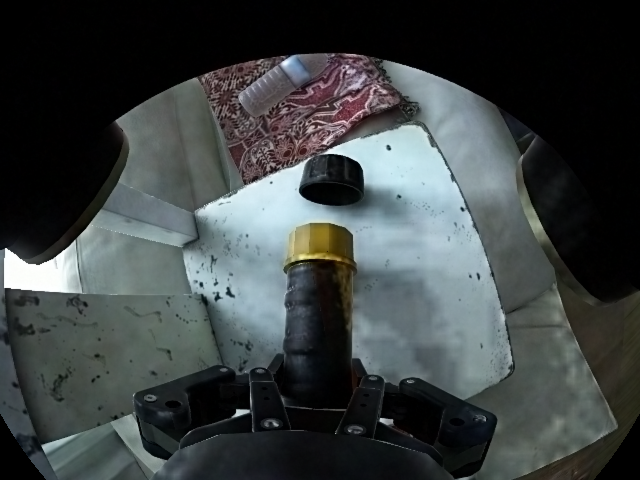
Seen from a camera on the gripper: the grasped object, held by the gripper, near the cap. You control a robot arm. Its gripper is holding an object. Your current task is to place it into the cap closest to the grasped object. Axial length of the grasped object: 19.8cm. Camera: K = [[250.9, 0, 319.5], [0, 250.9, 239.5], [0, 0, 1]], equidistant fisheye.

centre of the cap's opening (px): [331, 195]
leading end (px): [321, 238]
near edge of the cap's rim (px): [332, 182]
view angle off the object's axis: 63.9°
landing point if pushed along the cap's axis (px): [325, 190]
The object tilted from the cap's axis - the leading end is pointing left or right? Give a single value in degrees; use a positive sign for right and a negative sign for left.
-3.5
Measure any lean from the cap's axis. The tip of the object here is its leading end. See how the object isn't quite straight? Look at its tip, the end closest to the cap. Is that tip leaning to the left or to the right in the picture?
Left
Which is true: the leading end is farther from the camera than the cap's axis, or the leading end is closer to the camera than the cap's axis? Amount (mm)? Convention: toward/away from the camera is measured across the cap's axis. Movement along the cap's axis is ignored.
closer, 8.6 mm
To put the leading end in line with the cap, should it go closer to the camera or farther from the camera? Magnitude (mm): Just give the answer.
farther, 8.6 mm
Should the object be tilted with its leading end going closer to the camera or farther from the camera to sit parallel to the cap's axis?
closer
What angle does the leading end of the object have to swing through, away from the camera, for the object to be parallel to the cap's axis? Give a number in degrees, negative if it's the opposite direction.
-14.4
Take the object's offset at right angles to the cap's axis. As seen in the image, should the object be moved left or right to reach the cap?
Right
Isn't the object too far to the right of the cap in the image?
No
